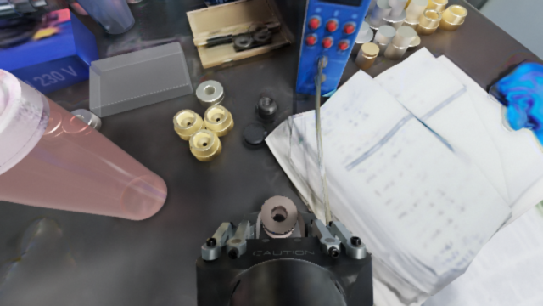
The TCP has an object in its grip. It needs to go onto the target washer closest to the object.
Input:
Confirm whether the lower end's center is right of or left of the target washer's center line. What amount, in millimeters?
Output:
Left, 0.3 mm

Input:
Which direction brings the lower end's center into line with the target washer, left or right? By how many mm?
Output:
Right, 0.3 mm

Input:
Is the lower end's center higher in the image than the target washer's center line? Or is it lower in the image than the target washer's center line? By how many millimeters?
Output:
Higher, 3.1 mm
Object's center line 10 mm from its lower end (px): (279, 214)
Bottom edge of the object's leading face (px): (279, 235)
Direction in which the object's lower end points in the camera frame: [0.02, 0.49, 0.87]

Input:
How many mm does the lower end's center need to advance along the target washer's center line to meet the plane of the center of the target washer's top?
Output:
Can't tell exactly when looking along the axis: probably 0 to 24 mm. A side view would help.
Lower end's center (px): (278, 216)

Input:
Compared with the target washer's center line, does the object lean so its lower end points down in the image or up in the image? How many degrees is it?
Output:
Down, 5°
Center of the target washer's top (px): (278, 221)
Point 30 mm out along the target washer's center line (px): (279, 218)
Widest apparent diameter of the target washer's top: 35 px
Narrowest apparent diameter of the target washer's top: 33 px
